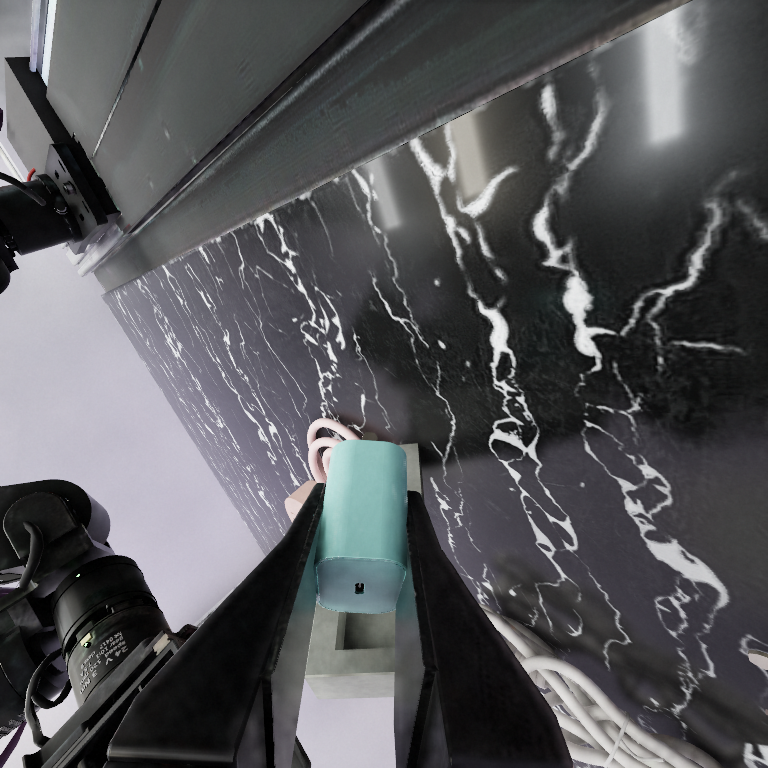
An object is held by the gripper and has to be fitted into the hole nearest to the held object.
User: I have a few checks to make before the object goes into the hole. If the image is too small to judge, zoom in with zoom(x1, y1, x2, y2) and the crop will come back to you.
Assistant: zoom(210, 440, 500, 730)
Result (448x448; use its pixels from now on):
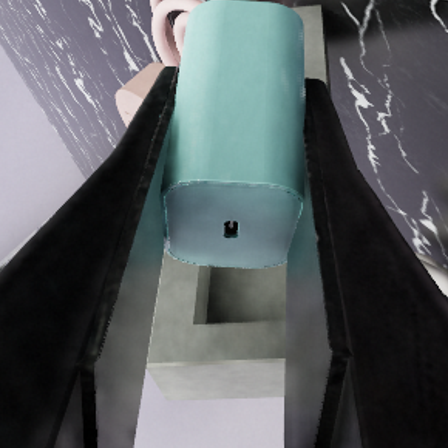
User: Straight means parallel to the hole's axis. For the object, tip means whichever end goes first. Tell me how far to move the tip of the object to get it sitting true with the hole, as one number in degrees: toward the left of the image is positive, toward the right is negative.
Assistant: -9°
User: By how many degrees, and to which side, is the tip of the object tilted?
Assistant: 9° to the left
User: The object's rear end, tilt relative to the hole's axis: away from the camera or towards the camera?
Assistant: towards
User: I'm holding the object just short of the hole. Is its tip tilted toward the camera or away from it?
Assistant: Away from the camera.
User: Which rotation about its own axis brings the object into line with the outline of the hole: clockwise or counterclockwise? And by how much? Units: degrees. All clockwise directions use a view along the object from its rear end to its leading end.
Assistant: counterclockwise, 1°
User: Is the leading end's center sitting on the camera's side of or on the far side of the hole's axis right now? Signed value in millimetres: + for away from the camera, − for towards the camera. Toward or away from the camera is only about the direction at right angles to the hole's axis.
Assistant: 0.0
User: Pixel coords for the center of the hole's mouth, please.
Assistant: (252, 236)
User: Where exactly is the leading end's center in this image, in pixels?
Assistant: (234, 175)
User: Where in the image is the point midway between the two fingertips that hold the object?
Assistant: (239, 124)
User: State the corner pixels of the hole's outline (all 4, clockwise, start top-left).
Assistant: (209, 169), (301, 163), (306, 319), (192, 324)
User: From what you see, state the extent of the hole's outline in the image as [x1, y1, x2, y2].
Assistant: [192, 163, 306, 324]
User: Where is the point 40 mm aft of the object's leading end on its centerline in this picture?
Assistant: (241, 86)
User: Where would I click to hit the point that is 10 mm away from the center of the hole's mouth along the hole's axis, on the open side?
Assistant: (246, 216)
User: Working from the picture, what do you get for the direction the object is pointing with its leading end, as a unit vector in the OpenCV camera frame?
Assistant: [-0.08, 0.74, 0.67]
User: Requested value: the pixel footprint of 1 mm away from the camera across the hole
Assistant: 3.5
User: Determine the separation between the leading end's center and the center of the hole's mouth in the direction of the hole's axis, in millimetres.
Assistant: 28.9 mm
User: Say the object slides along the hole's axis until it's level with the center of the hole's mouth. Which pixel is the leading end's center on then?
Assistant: (252, 236)
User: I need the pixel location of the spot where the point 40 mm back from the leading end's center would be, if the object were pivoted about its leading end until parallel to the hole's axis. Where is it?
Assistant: (201, 66)
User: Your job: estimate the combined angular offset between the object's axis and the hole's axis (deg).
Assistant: 15°
